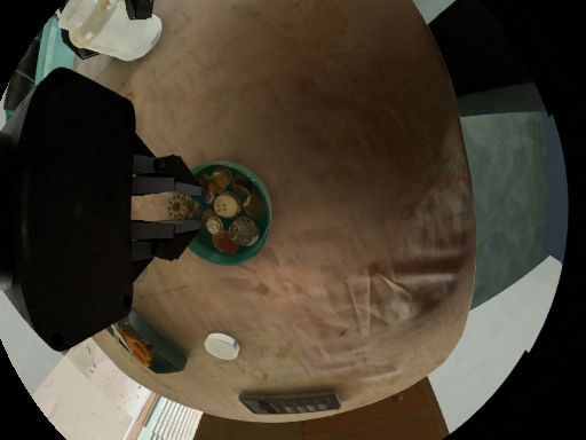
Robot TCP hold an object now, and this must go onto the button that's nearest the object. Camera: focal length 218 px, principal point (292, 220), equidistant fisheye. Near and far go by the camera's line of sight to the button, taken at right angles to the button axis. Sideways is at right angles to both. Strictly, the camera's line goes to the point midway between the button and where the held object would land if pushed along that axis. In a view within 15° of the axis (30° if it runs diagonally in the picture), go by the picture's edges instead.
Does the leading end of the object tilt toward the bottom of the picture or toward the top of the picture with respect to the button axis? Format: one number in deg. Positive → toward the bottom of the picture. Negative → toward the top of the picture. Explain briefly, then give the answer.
Leading end at (184, 207)
10 mm back along its center line: (177, 207)
If it were straight, that would be at (178, 211)
The difference has a component of 3.2 px toward the top of the picture
At about 1.29 px/mm, that's 3.2 / 1.29 = 2.5 mm
Its rear end leans asin(2.5 / 10) = 14° that way, so its leading end points toward the bottom of the picture
So: 14
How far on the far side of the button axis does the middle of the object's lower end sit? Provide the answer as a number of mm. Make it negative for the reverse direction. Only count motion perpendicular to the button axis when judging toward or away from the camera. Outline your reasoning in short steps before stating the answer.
Leading end at (184, 207), button at (192, 208)
Gap along the axis ≈ 14.1 mm
Pushed straight on, it lands at (192, 203)
Its miss has a component of 2.2 px to the near side
Scale that way ≈ 0.95 px/mm
Offset = 2.2 / 0.95 = 2.3 mm
So: -2.3
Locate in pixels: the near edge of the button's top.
(200, 204)
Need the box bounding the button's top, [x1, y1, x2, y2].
[184, 198, 201, 218]
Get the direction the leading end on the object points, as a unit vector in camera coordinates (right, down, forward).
[0.05, -0.05, 1.00]
